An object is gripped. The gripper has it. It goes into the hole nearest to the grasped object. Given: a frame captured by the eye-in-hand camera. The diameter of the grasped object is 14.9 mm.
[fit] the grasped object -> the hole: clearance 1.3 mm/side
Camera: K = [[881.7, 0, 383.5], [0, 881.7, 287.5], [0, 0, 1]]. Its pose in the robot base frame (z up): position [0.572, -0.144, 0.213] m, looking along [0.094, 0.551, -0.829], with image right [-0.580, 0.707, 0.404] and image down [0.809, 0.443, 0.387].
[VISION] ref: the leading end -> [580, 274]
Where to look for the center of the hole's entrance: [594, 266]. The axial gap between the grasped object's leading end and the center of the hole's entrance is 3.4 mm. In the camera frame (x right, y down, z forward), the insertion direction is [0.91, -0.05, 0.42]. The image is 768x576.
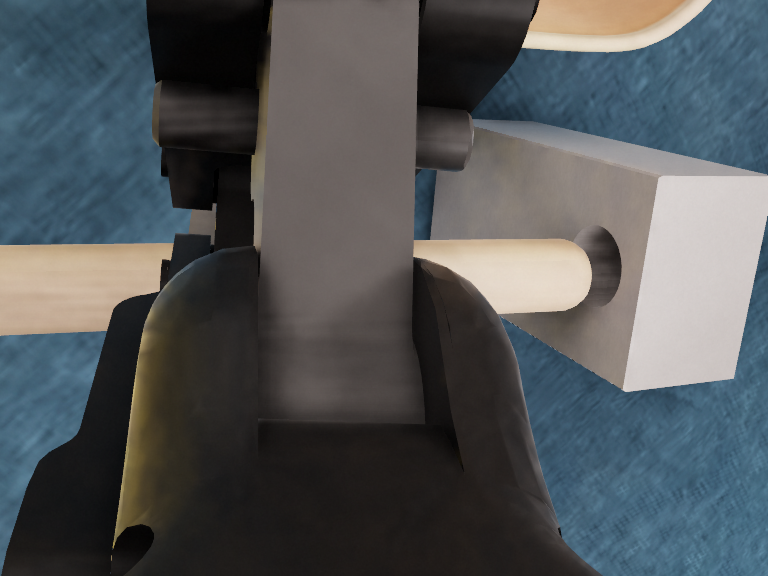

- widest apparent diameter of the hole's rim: 83 px
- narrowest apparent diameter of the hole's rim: 52 px
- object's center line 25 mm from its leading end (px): [475, 277]
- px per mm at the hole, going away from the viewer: 3.0
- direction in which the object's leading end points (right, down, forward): [0.92, -0.03, 0.39]
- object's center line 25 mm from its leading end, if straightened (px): [477, 279]
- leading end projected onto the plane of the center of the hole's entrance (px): [593, 273]
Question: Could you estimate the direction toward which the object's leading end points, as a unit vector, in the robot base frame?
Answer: [-0.52, 0.85, 0.04]
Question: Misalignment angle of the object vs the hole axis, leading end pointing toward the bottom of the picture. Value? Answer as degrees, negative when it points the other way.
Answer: 1
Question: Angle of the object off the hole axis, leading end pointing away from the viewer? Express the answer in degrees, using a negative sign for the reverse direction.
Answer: -2
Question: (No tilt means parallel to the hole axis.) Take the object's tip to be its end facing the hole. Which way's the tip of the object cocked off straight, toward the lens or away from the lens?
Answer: Toward
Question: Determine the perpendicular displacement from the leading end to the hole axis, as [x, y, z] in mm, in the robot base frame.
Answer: [-1.3, -0.8, -0.2]
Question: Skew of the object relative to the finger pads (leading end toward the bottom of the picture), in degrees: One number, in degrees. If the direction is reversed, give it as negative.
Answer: 0
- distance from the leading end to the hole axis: 1.6 mm
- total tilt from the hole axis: 2 degrees
